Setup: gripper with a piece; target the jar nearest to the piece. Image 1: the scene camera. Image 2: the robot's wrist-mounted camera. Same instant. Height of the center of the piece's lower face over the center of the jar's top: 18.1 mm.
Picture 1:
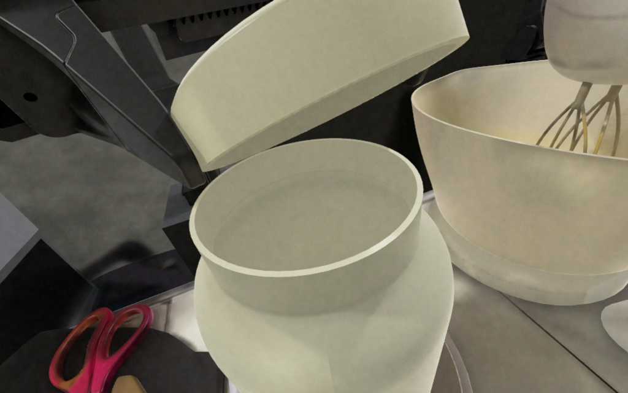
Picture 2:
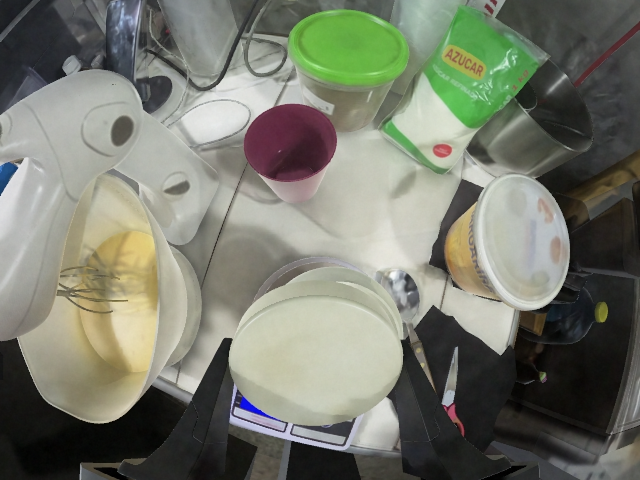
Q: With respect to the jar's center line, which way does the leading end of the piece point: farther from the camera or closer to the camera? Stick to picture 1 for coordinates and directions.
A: closer
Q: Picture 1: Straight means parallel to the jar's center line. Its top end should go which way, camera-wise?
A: Toward the camera.
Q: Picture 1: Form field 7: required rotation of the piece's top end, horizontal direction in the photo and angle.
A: Right, 15°
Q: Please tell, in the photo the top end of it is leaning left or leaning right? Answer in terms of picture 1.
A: left
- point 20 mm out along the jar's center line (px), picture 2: (342, 353)
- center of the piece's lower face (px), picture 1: (324, 115)
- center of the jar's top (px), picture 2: (338, 346)
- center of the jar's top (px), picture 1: (302, 183)
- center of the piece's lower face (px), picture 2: (315, 353)
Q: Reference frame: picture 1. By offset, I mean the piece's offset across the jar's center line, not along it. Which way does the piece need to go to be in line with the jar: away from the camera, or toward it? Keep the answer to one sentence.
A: It needs to go toward the camera.
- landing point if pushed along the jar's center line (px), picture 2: (315, 347)
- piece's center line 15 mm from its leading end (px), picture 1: (303, 67)
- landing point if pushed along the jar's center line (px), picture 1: (331, 167)
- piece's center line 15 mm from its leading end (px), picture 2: (316, 374)
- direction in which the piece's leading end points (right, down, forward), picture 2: [-0.04, -0.26, 0.96]
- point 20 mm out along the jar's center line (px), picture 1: (289, 123)
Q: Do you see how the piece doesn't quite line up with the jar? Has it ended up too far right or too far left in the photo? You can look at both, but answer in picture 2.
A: It's ended up too far left.
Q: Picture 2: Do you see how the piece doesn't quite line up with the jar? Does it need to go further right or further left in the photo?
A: It needs to go further right.
